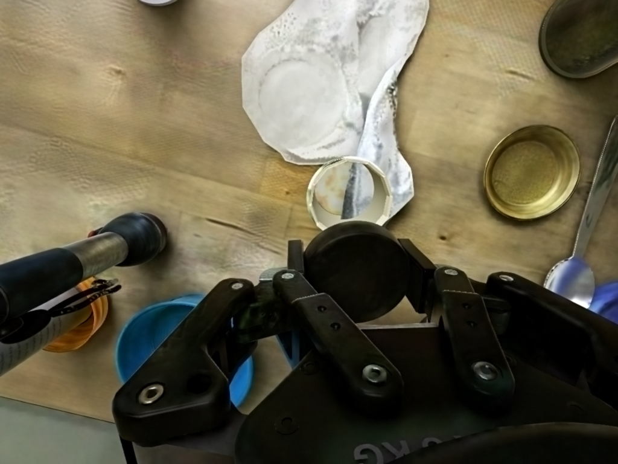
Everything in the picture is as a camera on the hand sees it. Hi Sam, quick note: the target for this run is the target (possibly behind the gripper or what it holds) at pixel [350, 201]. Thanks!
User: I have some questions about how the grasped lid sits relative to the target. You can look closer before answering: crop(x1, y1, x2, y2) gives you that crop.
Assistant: crop(200, 110, 530, 440)
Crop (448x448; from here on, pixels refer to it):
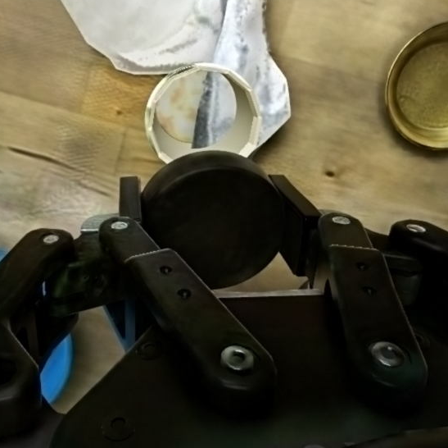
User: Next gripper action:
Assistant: Tilt the grasped lid's back end 5.5 degrees left and 14.0 degrees up in the image, pivoting on its leading end. Move the grasped lid 29.8 mm up in the image. Then guide it straight on.
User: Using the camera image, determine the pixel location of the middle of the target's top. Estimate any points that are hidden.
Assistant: [204, 124]
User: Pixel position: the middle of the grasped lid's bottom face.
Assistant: [206, 212]
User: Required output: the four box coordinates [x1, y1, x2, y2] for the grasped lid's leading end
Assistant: [137, 149, 276, 267]
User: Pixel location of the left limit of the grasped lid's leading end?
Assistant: [136, 215]
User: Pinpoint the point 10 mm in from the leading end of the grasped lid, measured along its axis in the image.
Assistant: [212, 228]
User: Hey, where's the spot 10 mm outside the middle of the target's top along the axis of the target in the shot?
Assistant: [207, 127]
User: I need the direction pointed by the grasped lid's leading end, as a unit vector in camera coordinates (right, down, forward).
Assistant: [-0.07, -0.44, 0.90]
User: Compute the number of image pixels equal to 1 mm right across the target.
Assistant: 2.5
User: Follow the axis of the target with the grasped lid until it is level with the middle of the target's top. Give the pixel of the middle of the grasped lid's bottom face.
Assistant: [201, 196]
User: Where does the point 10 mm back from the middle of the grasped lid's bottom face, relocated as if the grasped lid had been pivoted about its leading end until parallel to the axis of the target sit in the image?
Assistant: [209, 222]
